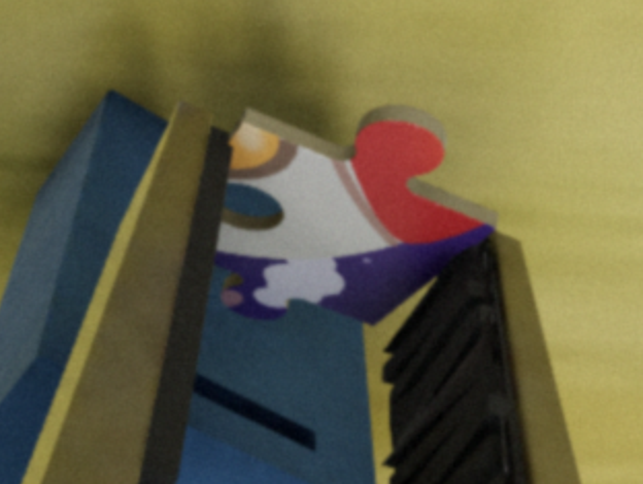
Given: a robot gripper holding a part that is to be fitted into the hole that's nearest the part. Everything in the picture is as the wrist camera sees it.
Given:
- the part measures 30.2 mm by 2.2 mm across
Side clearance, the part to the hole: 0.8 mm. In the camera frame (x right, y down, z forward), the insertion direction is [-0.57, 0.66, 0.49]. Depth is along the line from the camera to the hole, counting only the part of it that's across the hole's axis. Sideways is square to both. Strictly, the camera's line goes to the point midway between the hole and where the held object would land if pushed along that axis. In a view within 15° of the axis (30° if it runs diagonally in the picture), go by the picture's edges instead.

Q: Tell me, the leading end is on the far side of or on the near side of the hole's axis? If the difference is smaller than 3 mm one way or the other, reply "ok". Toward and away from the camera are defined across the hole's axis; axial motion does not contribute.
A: ok
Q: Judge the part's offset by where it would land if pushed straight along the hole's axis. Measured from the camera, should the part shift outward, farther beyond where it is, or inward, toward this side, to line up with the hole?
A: Inward
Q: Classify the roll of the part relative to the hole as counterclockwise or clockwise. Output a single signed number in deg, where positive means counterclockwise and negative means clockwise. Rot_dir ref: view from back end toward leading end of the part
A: 0
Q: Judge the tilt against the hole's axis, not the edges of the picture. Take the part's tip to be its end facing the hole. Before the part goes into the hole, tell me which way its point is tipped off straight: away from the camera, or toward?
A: Away
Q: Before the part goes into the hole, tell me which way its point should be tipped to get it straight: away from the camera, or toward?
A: Toward
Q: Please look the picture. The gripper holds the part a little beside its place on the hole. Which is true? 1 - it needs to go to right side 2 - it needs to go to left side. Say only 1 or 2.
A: 1
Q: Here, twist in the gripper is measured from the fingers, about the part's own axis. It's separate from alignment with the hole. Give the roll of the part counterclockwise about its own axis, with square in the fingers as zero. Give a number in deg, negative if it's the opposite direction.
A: 0
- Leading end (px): (243, 308)
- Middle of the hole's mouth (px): (225, 397)
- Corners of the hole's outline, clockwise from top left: (130, 340), (315, 432), (315, 452), (126, 359)
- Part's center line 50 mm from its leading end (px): (416, 124)
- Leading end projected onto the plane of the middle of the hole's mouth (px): (193, 363)
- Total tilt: 26°
